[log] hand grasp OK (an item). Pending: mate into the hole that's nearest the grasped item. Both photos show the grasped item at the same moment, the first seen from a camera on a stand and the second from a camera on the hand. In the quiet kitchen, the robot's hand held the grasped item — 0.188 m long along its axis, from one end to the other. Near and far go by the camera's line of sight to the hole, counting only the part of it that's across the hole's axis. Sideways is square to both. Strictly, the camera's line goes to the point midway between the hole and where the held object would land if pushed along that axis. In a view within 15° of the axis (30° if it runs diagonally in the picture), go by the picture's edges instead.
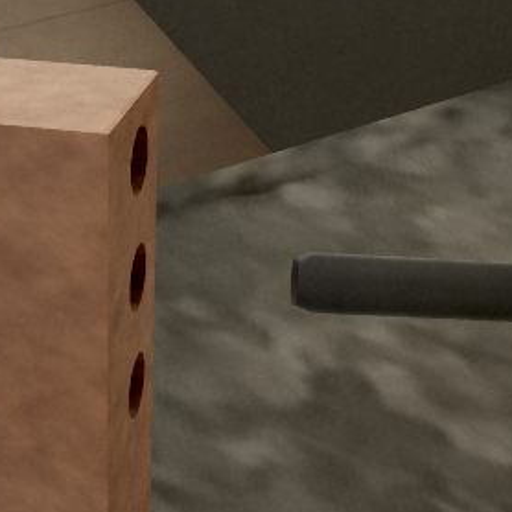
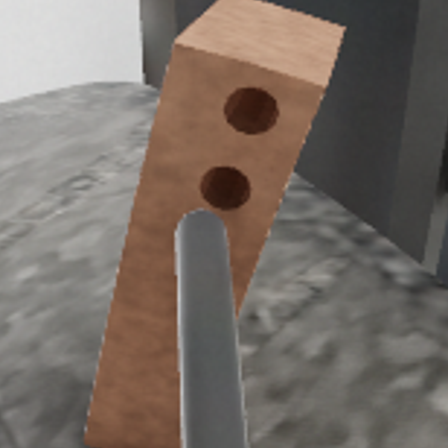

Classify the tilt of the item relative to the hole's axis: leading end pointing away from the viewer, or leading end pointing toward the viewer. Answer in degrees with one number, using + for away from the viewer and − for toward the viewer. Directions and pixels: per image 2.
-1

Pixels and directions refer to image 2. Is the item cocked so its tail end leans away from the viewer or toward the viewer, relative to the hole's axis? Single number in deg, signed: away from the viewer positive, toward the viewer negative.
+1

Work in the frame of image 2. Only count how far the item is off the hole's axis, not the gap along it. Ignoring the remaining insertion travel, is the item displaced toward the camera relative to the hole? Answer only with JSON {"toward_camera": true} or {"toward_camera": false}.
{"toward_camera": true}

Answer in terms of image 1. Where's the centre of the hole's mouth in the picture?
x=138, y=277

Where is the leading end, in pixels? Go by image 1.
x=294, y=282

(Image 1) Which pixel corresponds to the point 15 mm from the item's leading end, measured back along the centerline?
x=414, y=287

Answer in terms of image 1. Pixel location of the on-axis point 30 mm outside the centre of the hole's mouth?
x=375, y=305

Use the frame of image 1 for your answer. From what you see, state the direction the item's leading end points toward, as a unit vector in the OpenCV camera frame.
[-1.00, -0.05, -0.05]

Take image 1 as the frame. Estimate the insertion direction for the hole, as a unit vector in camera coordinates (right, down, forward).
[-0.97, -0.10, 0.20]

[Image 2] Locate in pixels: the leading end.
x=200, y=224

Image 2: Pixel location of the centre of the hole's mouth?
x=225, y=188

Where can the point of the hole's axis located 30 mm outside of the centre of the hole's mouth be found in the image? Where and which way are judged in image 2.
x=188, y=267

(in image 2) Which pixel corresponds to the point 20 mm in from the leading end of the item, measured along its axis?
x=205, y=301

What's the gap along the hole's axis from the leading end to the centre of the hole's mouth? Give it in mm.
20.0 mm

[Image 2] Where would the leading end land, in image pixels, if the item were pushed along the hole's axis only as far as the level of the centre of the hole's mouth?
x=223, y=176

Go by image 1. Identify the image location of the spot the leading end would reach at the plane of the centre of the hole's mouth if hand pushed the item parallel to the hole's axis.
x=136, y=263

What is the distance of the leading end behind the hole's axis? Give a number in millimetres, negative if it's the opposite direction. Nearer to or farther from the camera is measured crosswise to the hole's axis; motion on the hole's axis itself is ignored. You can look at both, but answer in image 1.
-1.8

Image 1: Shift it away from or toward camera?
Away
